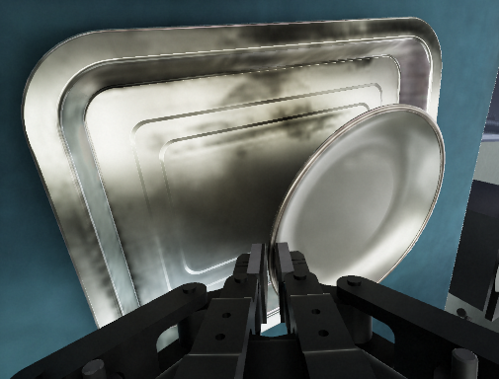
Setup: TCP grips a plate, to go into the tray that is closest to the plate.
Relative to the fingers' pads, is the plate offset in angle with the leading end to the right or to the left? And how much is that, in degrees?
left, 30 degrees
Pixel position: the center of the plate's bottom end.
(349, 210)
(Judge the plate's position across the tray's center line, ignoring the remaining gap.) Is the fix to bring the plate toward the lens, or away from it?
Toward the lens, 31.8 mm.
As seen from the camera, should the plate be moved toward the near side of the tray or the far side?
near
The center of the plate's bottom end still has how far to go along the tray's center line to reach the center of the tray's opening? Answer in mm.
11.7 mm
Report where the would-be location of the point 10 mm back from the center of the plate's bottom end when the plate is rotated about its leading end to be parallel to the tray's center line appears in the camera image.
(362, 215)
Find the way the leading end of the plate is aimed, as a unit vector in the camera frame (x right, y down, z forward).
[-0.48, -0.41, 0.78]
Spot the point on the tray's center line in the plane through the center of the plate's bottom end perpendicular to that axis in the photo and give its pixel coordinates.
(314, 196)
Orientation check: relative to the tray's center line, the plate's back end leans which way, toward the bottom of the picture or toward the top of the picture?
down
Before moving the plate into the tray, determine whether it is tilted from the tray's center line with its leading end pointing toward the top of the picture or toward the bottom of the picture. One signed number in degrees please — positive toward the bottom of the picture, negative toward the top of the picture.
-7
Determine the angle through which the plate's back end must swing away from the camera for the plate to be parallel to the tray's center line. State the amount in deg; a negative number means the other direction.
-5
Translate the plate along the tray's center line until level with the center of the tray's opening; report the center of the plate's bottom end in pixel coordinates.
(336, 204)
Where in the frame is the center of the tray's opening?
(302, 190)
